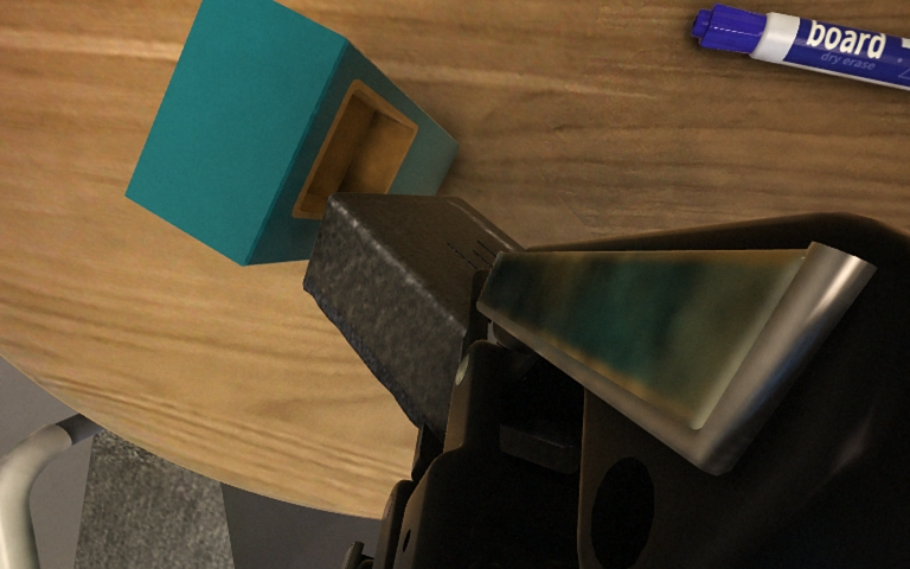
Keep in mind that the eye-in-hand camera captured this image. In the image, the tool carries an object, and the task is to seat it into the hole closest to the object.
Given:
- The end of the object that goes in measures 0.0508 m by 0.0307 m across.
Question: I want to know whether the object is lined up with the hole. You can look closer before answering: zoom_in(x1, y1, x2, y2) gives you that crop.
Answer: zoom_in(120, 0, 560, 440)
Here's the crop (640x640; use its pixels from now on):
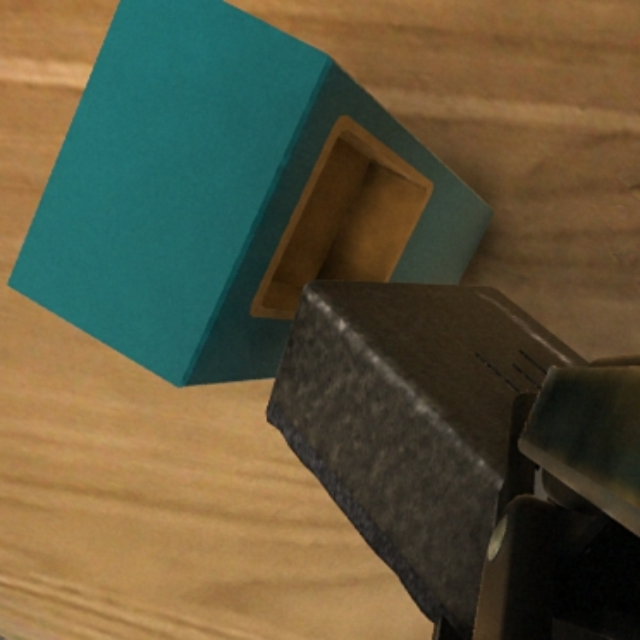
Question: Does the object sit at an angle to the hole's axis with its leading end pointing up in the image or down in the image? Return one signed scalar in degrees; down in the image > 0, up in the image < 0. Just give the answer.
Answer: -10
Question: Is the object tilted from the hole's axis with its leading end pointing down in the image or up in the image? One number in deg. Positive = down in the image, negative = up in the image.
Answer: -10
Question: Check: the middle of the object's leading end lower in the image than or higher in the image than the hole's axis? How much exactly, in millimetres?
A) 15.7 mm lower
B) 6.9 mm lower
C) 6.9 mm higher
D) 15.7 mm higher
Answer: A
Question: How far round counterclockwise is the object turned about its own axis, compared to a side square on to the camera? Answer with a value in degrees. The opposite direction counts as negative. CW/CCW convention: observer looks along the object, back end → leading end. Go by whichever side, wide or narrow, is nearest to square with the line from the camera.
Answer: 34
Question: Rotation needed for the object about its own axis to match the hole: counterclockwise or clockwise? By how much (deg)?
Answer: 18 deg clockwise
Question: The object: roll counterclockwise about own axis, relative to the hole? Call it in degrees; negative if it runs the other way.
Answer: 18
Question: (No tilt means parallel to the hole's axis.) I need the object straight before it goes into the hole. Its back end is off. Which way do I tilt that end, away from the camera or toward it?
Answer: Away from the camera.
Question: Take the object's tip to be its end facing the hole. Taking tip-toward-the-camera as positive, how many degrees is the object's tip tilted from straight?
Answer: -25 degrees
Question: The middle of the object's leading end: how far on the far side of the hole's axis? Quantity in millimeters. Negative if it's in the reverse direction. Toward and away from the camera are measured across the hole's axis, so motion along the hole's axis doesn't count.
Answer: -1.9
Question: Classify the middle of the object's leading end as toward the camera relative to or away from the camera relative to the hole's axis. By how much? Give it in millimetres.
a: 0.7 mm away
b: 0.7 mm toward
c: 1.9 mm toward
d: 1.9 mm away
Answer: c
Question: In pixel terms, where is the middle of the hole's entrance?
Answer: (356, 240)
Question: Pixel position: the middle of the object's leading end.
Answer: (383, 342)
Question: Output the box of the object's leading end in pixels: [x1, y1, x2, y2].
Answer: [259, 274, 491, 411]
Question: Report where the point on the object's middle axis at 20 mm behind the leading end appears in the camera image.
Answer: (441, 399)
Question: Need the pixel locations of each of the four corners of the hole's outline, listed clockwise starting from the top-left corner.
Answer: (342, 125), (428, 190), (365, 318), (257, 309)
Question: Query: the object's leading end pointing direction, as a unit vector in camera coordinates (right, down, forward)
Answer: [-0.63, -0.59, 0.51]
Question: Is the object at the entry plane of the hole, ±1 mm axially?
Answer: no
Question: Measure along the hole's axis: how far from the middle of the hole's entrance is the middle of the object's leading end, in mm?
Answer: 16.3 mm
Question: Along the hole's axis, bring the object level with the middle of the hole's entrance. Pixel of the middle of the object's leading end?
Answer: (317, 305)
